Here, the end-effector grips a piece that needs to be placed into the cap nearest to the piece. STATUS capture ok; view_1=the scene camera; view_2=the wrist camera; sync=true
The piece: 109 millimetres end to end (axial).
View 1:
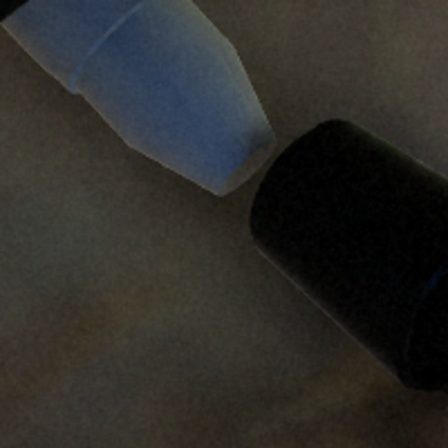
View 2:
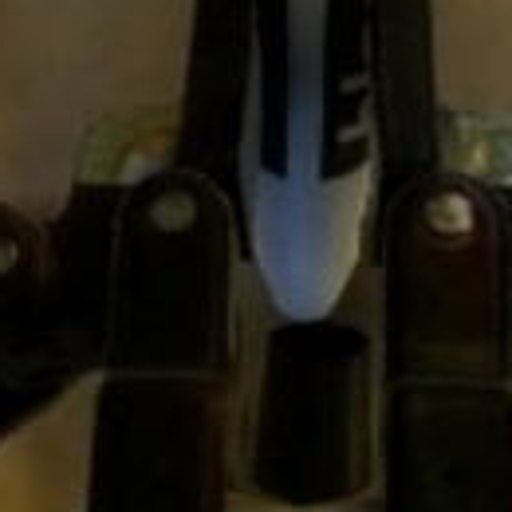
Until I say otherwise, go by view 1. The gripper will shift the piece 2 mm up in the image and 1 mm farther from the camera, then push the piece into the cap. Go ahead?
Not yet. Swing the piece's rear end 10.0° down in the image and 19.6° farther from the camera, pivoting on its leading end. Then make that move, and push it straight in.
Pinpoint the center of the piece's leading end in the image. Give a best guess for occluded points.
(247, 168)
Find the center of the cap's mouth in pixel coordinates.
(305, 186)
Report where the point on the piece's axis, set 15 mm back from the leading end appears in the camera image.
(147, 60)
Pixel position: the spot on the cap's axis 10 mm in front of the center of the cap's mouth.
(237, 134)
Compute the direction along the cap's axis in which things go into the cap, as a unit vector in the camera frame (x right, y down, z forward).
[0.68, 0.56, -0.47]
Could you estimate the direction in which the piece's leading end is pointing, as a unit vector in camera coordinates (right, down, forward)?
[0.67, 0.73, -0.13]
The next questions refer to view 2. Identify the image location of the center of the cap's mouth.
(319, 340)
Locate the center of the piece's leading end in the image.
(305, 301)
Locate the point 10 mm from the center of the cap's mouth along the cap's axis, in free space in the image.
(322, 277)
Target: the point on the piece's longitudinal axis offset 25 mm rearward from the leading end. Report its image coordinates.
(309, 165)
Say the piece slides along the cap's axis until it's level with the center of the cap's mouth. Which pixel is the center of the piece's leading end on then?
(303, 338)
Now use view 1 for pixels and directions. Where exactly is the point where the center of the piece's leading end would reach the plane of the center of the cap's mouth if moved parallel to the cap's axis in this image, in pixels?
(289, 199)
